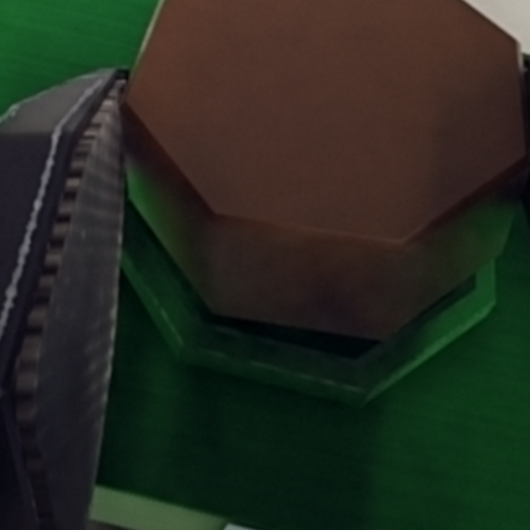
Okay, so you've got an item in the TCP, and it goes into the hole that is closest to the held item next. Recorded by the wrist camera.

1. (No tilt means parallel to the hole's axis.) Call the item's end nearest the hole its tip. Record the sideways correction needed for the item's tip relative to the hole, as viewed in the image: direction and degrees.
Left, 10.3°

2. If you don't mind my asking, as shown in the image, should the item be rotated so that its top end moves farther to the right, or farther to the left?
Its top end should move 10.3° farther to the right.

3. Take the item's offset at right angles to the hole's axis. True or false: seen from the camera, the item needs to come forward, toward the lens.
False

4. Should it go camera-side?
No.
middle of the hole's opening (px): [306, 179]
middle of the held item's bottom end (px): [319, 168]
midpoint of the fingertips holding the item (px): [321, 79]
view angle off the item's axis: 38.2 degrees
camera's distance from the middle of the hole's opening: 12.5 cm

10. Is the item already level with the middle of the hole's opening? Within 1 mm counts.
no
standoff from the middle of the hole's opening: 10 mm
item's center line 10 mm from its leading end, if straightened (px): [339, 119]
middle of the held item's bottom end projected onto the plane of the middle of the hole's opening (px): [301, 213]
